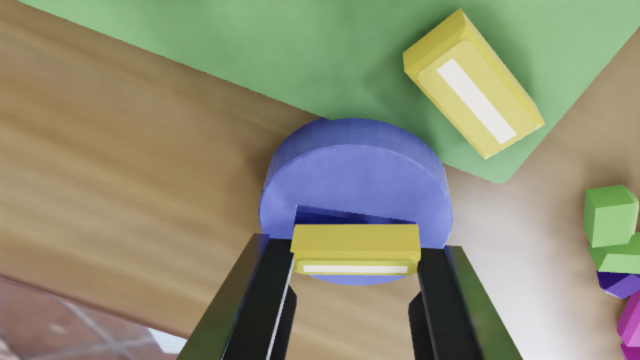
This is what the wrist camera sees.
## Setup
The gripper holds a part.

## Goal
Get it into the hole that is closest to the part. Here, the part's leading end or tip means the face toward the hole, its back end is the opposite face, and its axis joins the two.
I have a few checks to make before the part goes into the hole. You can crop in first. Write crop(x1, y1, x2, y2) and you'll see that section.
crop(270, 110, 470, 310)
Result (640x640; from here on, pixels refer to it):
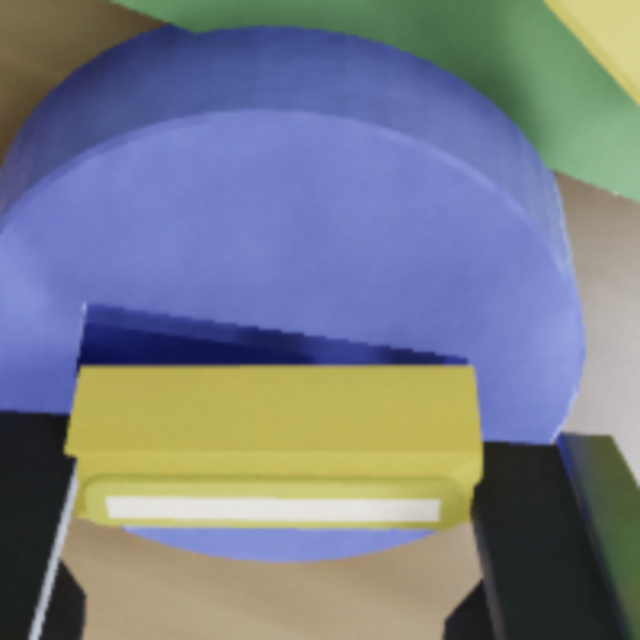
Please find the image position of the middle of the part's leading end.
[276, 401]
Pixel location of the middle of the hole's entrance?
[267, 367]
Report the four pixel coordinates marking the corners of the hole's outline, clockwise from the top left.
[83, 302], [469, 358], [444, 430], [74, 376]
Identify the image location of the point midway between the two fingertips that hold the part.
[268, 535]
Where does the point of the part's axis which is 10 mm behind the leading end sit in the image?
[272, 491]
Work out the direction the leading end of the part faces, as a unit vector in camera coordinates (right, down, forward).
[0.09, -0.62, 0.78]
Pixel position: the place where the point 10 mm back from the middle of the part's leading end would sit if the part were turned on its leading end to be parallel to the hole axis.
[272, 493]
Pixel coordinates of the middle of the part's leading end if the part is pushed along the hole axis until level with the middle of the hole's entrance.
[278, 350]
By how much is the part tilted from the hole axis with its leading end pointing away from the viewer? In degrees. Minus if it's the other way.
1.1
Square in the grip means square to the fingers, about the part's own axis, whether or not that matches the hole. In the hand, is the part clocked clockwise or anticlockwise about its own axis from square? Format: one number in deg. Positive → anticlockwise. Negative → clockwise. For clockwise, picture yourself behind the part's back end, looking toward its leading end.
5.1
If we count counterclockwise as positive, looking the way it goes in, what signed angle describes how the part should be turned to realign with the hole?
-11.8°
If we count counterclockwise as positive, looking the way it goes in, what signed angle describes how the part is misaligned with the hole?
11.8°
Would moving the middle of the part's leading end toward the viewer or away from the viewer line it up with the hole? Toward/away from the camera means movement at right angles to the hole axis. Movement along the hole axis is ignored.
Away
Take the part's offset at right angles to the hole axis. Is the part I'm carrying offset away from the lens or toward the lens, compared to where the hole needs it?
It's offset toward the lens.
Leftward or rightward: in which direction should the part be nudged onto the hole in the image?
Leftward
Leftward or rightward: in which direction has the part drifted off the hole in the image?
Rightward
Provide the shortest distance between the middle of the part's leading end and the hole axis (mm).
2.3 mm
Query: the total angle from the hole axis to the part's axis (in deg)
1.1°
